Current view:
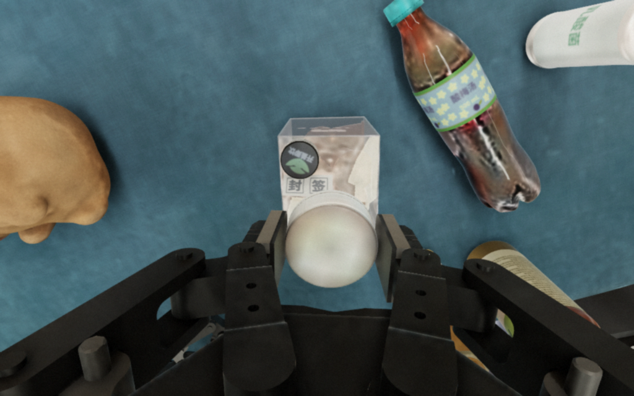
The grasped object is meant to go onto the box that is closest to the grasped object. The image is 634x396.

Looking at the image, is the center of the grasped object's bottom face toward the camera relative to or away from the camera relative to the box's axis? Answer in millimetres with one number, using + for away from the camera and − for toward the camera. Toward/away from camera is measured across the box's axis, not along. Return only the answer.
-16.7
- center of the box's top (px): x=329, y=185
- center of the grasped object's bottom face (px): x=330, y=230
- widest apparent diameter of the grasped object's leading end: 85 px
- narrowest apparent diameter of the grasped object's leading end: 78 px
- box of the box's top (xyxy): [276, 133, 381, 231]
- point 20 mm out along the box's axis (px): x=330, y=193
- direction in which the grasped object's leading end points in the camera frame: [0.02, -0.33, 0.94]

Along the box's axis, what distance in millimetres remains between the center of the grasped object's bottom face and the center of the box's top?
Hard to tell from this far: about 112 to 141 mm. A closer look would settle it.
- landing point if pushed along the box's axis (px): x=326, y=165
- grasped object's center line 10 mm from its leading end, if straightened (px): x=330, y=240
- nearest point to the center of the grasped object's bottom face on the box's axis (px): x=335, y=260
